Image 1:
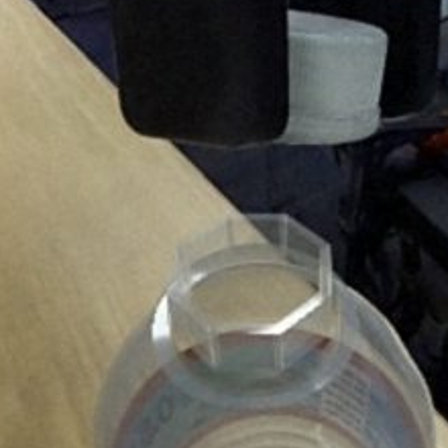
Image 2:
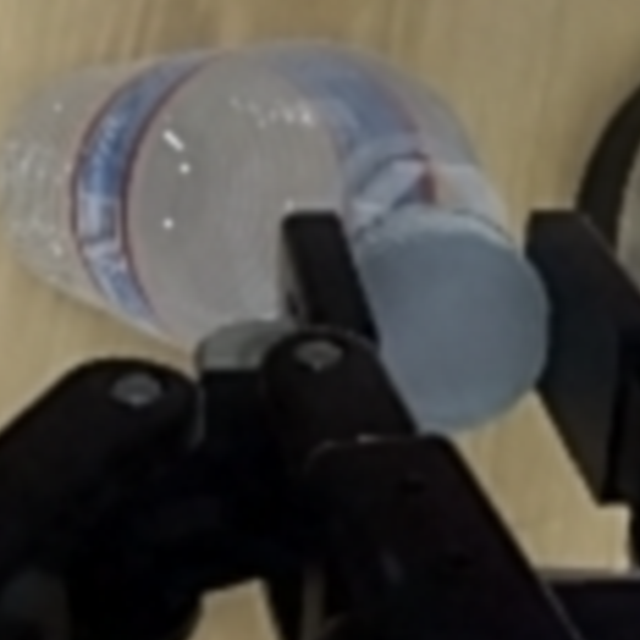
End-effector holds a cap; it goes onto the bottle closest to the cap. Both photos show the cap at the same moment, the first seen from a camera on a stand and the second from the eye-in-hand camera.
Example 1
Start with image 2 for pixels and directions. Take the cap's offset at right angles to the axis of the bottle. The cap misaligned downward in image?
Yes

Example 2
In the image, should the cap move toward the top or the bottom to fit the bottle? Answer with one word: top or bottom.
top

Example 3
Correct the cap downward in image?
No

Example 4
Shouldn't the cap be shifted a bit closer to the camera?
No

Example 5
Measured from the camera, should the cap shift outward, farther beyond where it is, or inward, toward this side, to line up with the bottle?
Outward

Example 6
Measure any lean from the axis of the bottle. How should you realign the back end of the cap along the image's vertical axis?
Tilt it up

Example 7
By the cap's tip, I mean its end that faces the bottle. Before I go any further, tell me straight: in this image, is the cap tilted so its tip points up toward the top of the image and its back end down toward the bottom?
Yes

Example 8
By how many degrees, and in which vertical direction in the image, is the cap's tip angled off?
12° up

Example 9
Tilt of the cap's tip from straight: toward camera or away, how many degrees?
Away, 17°

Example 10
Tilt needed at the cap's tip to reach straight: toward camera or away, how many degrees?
Toward, 17°

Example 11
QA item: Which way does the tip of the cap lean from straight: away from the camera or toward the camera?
The tip leans 17° away from the camera.
